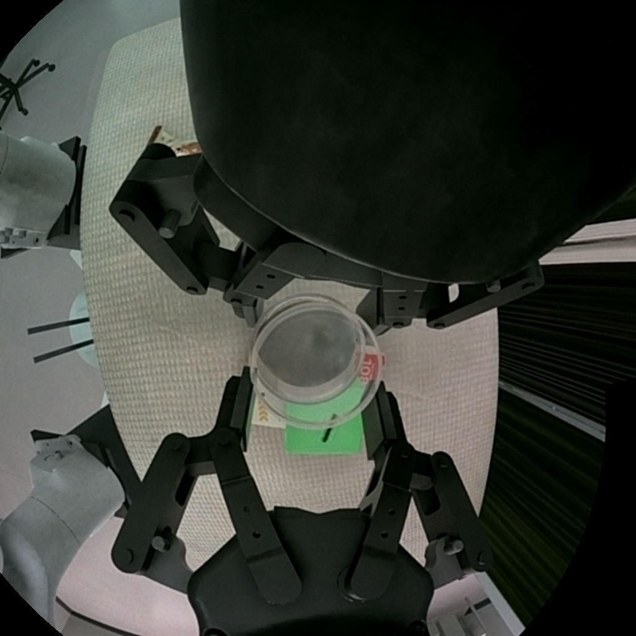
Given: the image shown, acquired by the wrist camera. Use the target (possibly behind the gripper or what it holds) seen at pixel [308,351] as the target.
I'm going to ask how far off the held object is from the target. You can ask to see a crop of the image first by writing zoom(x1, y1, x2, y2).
zoom(210, 240, 450, 480)
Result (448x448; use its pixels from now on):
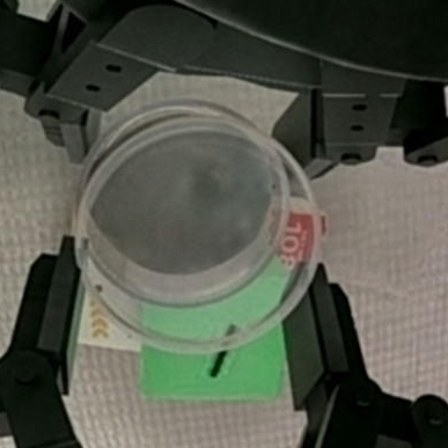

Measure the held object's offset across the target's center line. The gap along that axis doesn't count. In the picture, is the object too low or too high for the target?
It's too low in the picture.

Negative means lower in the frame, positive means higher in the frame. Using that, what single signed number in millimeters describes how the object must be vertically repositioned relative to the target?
+5.9 mm

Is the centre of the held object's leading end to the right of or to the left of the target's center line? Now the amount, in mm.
Right, 3.4 mm

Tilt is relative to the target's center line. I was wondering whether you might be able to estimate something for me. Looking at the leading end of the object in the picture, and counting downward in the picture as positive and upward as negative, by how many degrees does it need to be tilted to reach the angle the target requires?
+2.7°

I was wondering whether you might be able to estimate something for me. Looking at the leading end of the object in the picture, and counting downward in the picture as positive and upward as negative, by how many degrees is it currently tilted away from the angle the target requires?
-2.7°
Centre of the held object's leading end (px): (199, 237)
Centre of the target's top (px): (183, 209)
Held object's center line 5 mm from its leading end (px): (201, 244)
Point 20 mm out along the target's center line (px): (189, 228)
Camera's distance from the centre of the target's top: 14.0 cm
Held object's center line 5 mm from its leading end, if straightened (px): (200, 243)
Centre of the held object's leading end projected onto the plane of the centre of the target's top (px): (196, 230)
